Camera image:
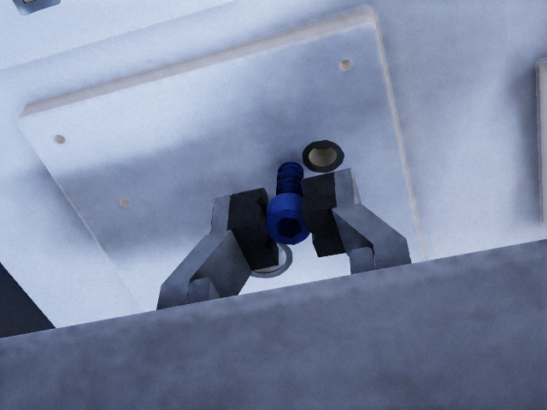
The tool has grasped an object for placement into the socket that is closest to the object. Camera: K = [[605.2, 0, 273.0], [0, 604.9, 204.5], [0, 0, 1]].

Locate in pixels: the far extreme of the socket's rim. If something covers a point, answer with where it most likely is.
[322, 168]
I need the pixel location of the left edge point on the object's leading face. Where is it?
[277, 171]
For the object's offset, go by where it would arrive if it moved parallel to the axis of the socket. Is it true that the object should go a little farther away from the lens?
No
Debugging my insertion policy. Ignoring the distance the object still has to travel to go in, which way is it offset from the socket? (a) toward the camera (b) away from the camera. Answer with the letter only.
b
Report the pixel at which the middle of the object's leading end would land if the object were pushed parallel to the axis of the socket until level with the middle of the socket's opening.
[290, 166]
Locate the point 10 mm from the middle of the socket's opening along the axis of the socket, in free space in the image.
[324, 176]
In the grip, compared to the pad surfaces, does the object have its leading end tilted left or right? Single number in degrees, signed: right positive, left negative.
+1.1
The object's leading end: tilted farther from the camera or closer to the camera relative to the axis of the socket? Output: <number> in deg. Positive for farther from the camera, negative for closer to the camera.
+3.8
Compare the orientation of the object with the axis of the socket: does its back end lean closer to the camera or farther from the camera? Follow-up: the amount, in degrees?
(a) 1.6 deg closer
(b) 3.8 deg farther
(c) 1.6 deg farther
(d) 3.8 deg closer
d
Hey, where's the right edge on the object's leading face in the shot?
[304, 171]
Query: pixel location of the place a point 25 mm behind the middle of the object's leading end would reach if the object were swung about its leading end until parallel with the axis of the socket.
[290, 225]
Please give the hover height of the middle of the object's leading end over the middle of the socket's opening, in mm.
2.7 mm
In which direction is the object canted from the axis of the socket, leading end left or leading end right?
right
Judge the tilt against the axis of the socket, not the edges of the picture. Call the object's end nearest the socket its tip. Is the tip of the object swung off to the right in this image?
Yes.
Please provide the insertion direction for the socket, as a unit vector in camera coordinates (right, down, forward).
[0.03, -0.65, 0.76]
